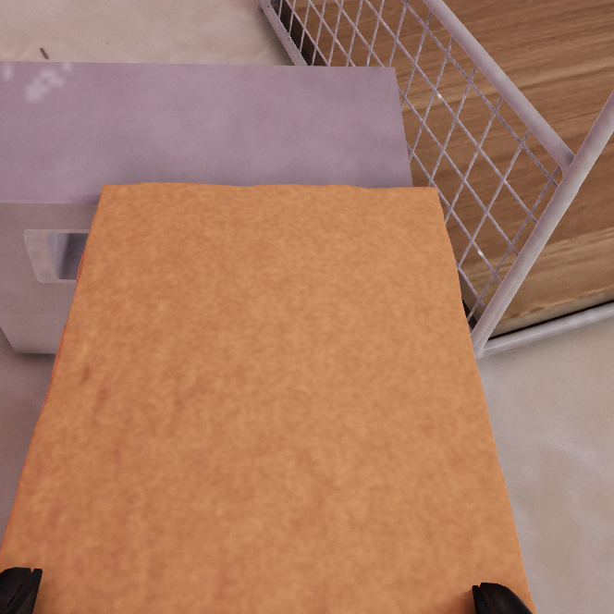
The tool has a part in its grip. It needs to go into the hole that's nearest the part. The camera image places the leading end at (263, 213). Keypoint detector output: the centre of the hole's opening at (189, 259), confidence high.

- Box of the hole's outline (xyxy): [39, 230, 335, 284]
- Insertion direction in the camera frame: [0.02, -0.80, 0.60]
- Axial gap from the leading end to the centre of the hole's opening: 9.4 mm
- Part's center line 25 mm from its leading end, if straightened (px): (261, 316)
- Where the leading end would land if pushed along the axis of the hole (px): (264, 181)

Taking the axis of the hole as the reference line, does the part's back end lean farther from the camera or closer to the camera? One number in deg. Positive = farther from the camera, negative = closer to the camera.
-6

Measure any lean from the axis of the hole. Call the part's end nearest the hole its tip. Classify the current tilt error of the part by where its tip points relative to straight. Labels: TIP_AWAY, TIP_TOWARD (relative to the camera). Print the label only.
TIP_AWAY

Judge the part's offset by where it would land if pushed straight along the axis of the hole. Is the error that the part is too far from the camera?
No

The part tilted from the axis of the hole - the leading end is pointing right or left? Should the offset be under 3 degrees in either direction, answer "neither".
neither
